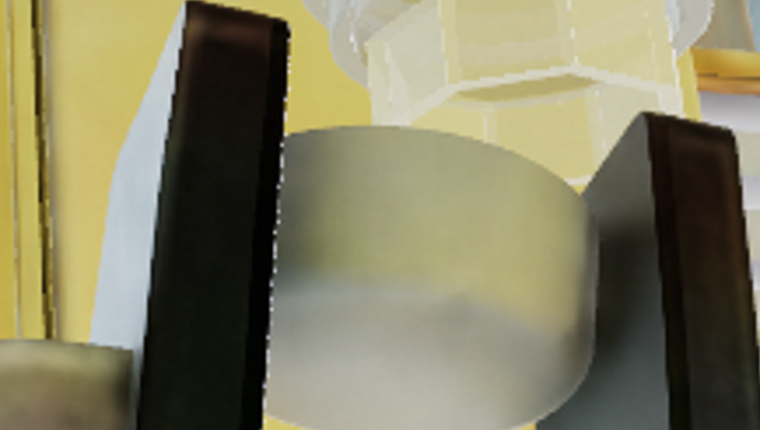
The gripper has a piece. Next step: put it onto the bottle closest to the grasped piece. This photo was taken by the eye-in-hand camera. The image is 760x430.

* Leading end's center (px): (395, 227)
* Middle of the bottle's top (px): (532, 134)
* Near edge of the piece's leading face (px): (382, 121)
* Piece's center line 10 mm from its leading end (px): (385, 357)
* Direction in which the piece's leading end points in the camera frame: [0.09, -0.84, 0.54]
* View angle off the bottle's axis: 67°
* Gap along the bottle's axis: 6.6 mm
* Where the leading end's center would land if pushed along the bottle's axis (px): (387, 140)
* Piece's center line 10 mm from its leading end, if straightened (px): (407, 364)
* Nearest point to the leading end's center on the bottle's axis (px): (543, 221)
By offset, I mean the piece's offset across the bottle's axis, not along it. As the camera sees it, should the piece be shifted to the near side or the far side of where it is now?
the far side
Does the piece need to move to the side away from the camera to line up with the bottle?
Yes
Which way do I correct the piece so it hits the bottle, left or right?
right
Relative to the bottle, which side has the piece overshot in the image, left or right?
Left
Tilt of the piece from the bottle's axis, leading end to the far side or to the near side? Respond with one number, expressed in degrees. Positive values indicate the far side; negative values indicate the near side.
+8
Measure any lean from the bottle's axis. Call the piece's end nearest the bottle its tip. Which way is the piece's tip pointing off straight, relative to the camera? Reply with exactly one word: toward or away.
away
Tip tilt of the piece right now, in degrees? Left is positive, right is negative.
-8°
